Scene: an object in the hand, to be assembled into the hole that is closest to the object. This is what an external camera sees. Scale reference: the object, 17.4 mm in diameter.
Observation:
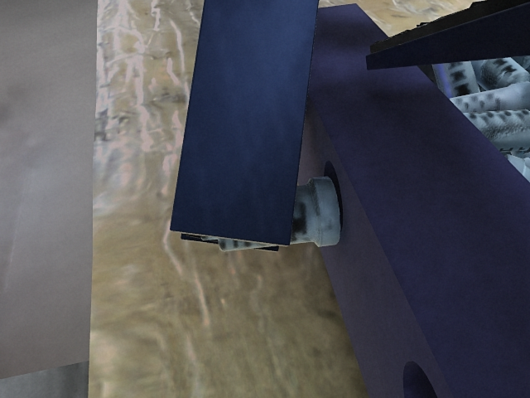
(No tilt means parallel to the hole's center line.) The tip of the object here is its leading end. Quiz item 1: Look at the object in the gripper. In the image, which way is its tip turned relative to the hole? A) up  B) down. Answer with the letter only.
B

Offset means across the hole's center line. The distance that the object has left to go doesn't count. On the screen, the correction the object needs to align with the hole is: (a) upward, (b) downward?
(a) upward
